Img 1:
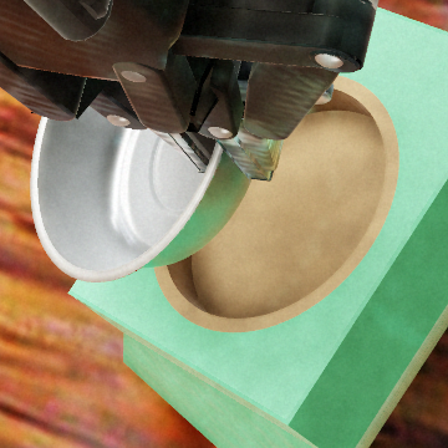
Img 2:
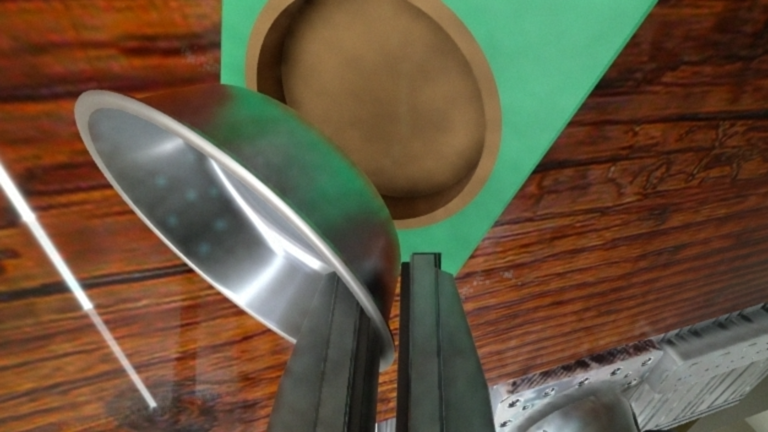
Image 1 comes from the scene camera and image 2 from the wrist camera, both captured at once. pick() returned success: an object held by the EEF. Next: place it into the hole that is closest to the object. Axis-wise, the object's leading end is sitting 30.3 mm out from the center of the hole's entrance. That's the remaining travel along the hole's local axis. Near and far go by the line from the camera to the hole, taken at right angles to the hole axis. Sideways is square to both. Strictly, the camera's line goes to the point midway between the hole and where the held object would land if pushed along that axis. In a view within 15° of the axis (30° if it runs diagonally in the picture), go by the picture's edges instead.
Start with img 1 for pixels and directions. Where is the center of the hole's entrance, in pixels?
[271, 199]

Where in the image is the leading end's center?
[192, 155]

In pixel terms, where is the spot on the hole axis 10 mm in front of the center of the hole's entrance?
[249, 181]

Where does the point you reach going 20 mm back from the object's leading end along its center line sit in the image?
[131, 131]

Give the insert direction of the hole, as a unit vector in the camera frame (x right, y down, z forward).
[0.58, 0.46, 0.68]

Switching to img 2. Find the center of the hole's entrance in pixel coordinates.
[362, 122]

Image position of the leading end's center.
[299, 191]

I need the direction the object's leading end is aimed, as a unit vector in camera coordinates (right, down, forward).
[0.52, -0.68, 0.51]

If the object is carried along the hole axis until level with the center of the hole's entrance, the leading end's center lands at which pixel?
[354, 132]

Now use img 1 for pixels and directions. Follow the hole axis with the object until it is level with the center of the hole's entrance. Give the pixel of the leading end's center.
[259, 211]

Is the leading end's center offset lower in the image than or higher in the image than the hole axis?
lower

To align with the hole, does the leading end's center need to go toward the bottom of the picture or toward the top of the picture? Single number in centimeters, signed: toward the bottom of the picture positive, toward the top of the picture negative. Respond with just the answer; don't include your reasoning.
-0.4

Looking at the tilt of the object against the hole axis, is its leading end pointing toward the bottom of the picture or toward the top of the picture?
up

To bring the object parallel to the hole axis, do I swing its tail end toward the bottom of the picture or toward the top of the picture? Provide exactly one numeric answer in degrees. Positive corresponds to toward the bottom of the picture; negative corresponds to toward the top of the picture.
-15

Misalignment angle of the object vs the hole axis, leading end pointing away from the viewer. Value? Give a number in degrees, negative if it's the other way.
-4

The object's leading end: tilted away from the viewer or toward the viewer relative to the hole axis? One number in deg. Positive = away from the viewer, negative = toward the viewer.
-4

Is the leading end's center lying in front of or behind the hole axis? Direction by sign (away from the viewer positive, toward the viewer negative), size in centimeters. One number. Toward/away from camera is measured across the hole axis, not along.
0.1

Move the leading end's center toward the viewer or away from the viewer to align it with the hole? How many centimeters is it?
toward, 0.1 cm

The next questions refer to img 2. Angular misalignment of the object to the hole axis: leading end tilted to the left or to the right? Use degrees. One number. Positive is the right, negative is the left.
1

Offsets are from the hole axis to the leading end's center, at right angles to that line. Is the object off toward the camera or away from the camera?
away from the camera

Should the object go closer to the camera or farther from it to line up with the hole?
Closer
